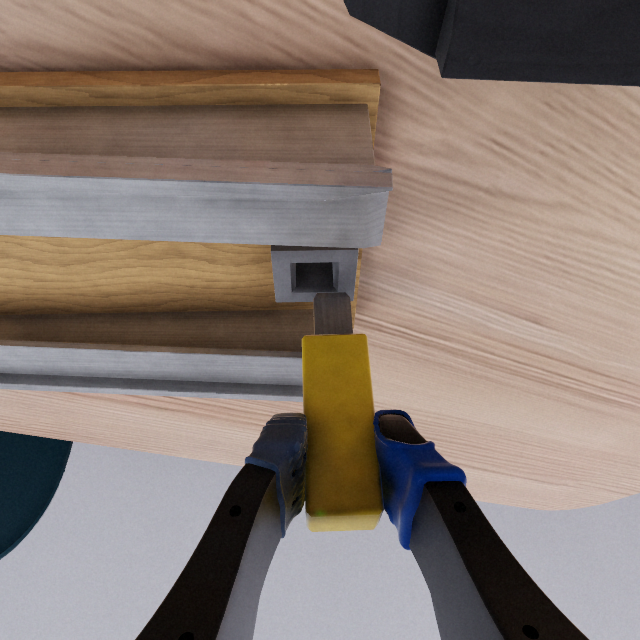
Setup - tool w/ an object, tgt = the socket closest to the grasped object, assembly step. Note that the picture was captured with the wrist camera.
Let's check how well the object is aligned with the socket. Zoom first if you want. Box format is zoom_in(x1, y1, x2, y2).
zoom_in(200, 210, 420, 430)
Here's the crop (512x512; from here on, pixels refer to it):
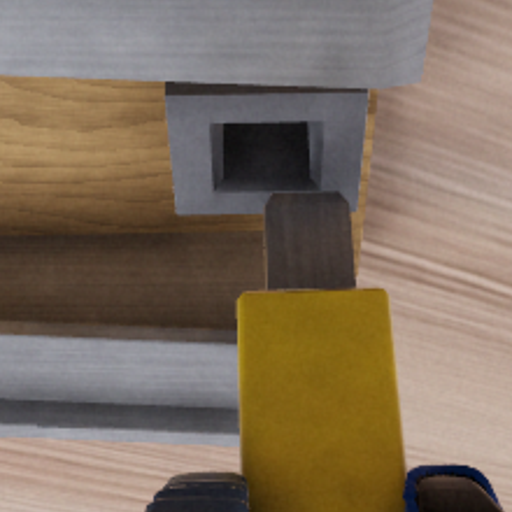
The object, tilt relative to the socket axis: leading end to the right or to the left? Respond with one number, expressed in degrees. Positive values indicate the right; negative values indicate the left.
-0.5
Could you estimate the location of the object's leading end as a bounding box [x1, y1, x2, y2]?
[267, 187, 343, 232]
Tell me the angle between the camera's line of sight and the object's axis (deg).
55.2
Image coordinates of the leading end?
[304, 210]
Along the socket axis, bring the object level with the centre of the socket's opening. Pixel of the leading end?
[302, 171]
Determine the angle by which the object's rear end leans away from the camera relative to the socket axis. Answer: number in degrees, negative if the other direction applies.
1.1
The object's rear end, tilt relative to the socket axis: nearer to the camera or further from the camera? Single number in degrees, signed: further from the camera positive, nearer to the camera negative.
1.1
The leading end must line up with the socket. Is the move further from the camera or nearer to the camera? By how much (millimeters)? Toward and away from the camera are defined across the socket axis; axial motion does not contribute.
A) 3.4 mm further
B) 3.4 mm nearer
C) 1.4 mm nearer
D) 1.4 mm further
B
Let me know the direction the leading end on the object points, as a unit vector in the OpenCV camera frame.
[-0.04, -0.84, 0.54]
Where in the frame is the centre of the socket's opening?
[267, 158]
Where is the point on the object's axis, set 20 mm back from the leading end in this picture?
[311, 331]
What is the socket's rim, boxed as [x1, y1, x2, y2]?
[213, 124, 320, 190]
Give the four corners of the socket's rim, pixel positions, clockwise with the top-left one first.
[213, 125], [320, 124], [317, 188], [216, 190]
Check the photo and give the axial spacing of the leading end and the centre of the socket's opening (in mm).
7.2
